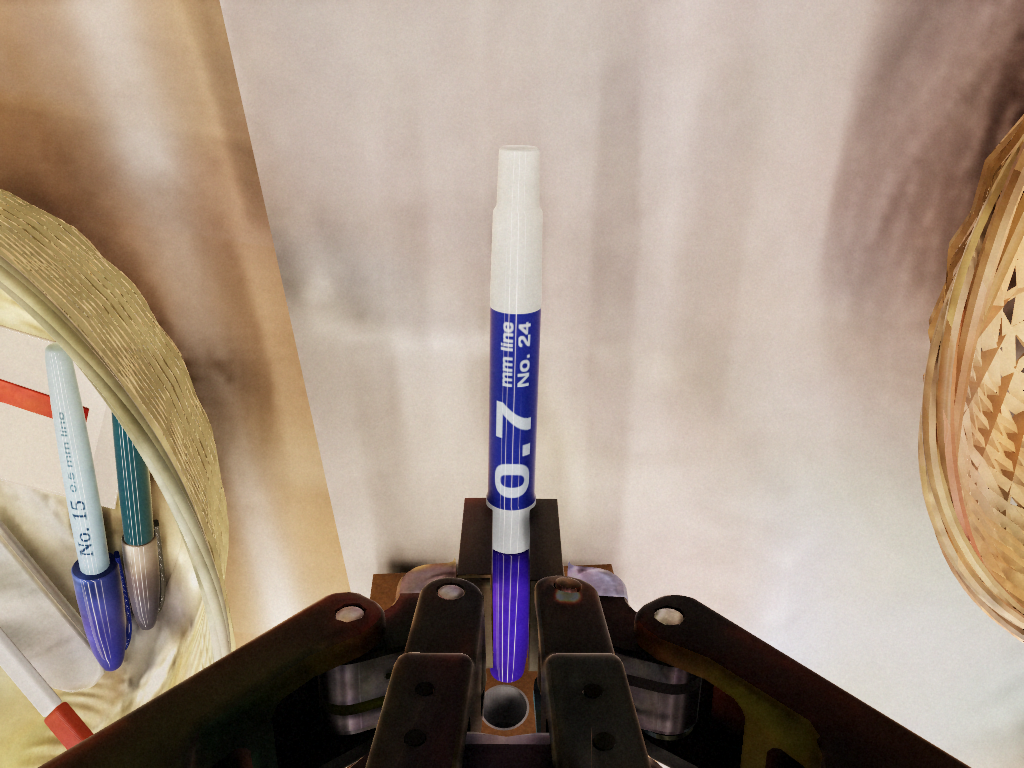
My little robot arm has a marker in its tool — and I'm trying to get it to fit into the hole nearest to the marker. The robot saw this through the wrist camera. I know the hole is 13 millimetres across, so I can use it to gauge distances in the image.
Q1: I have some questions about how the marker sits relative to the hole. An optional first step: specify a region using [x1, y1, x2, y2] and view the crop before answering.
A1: [410, 498, 680, 768]
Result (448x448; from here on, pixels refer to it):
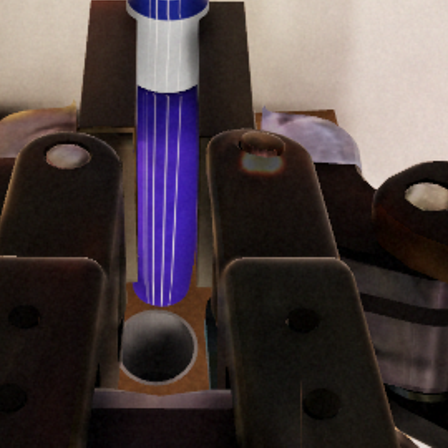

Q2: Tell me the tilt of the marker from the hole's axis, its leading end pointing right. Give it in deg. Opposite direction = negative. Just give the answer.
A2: -1

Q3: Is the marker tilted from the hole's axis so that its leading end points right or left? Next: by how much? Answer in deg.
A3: 1° left

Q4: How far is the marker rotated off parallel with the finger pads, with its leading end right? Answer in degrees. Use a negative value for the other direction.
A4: -1

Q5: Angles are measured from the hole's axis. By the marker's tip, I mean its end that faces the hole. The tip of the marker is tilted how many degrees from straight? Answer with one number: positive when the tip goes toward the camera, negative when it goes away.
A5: +6°
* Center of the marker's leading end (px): (161, 283)
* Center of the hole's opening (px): (155, 346)
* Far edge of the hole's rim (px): (156, 312)
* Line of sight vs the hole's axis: 35°
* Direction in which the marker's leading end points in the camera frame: [-0.02, 0.91, 0.42]
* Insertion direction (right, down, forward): [-0.01, 0.86, 0.51]
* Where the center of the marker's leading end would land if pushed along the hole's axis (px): (160, 342)
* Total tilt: 6°
